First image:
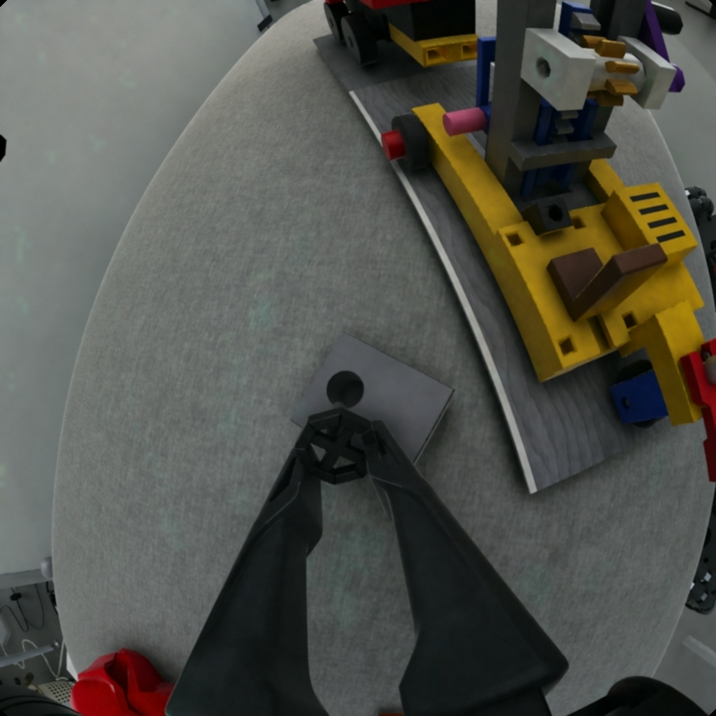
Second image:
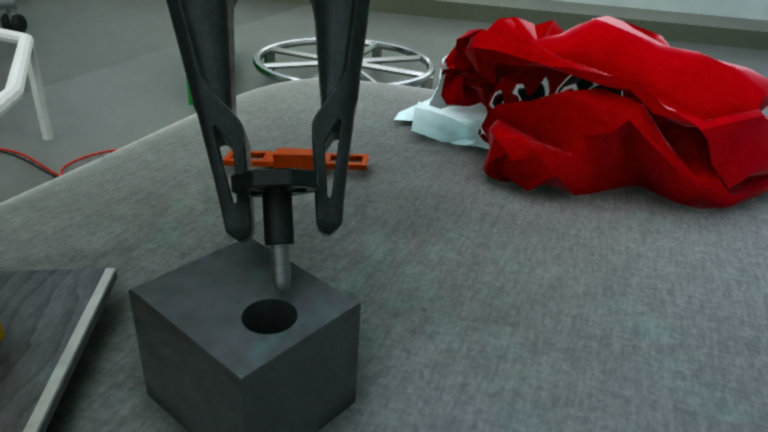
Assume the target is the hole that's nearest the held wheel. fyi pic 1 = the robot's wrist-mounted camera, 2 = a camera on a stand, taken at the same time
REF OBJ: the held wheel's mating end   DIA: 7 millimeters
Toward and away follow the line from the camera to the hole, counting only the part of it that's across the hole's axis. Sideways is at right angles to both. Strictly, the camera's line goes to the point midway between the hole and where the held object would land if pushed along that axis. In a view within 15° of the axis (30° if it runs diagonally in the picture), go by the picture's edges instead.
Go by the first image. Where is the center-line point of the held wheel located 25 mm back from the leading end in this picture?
(337, 446)
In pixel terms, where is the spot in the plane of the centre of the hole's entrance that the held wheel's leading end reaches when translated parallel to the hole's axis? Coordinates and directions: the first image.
(341, 406)
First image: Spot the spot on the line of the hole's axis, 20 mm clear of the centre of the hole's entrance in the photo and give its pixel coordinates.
(327, 377)
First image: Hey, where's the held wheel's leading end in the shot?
(338, 405)
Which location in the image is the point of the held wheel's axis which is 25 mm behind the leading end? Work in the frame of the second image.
(276, 186)
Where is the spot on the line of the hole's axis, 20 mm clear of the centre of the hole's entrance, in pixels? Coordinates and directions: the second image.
(266, 242)
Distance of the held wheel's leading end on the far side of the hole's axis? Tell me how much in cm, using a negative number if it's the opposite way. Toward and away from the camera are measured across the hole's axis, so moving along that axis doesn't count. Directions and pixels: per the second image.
0.49
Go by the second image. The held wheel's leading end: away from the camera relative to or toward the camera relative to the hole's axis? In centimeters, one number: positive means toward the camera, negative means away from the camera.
-0.49
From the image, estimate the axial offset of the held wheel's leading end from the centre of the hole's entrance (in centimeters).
0.33 cm
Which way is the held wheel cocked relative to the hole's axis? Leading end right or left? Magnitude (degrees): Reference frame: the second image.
right, 1.1°
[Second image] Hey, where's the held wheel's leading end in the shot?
(282, 291)
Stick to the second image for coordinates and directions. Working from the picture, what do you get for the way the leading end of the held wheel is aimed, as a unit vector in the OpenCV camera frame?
[0.07, 0.99, -0.08]
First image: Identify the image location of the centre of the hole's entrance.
(344, 389)
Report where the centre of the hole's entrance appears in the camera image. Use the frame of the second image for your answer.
(269, 315)
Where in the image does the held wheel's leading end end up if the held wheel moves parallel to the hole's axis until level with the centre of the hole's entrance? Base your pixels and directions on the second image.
(282, 302)
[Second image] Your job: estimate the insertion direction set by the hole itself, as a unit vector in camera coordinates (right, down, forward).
[-0.06, 0.87, 0.49]
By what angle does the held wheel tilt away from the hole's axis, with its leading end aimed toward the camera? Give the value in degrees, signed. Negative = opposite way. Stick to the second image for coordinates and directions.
34.9
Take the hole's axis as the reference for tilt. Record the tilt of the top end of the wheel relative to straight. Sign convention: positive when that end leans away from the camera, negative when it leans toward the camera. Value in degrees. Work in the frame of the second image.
34.9°
